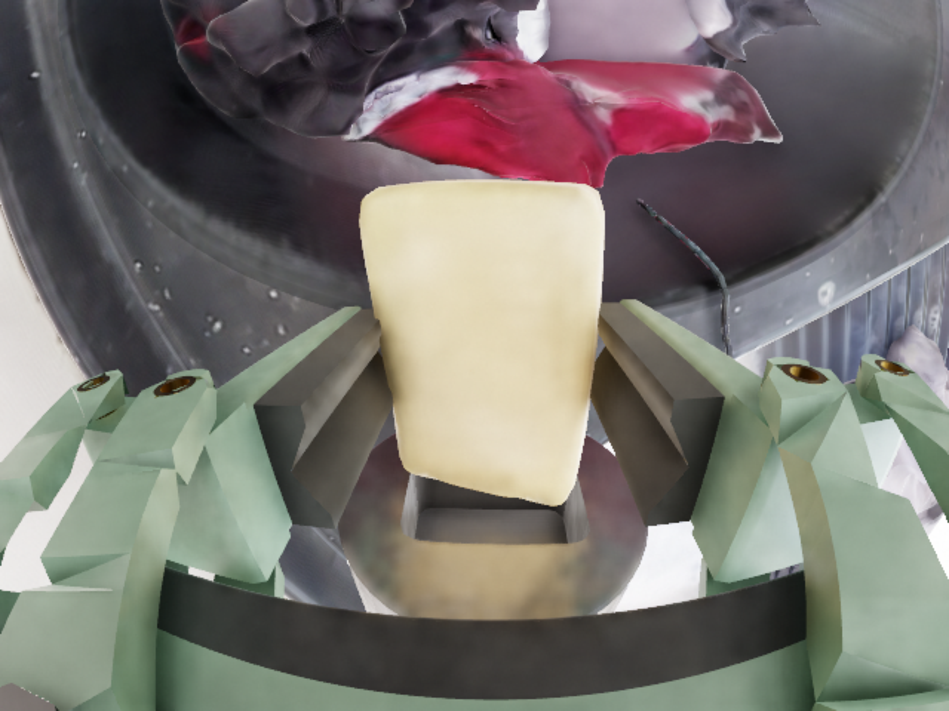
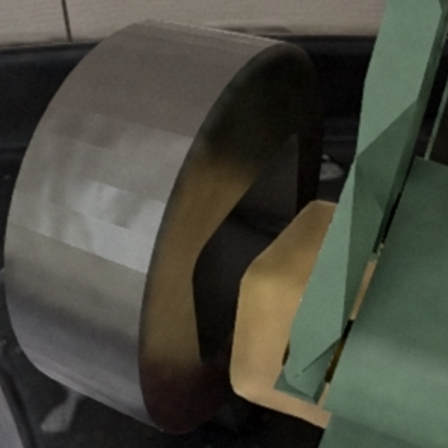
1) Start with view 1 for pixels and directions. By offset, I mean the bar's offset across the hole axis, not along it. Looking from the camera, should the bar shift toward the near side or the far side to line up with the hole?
Near side

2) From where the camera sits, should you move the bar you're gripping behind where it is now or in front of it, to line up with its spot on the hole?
In front

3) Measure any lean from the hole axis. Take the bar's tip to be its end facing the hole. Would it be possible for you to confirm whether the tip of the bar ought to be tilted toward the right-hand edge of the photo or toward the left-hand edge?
It ought to be tilted toward the left-hand edge.

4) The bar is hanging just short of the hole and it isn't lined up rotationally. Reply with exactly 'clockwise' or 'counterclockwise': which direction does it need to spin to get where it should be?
counterclockwise

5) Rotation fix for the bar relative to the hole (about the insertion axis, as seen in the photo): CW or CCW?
CCW
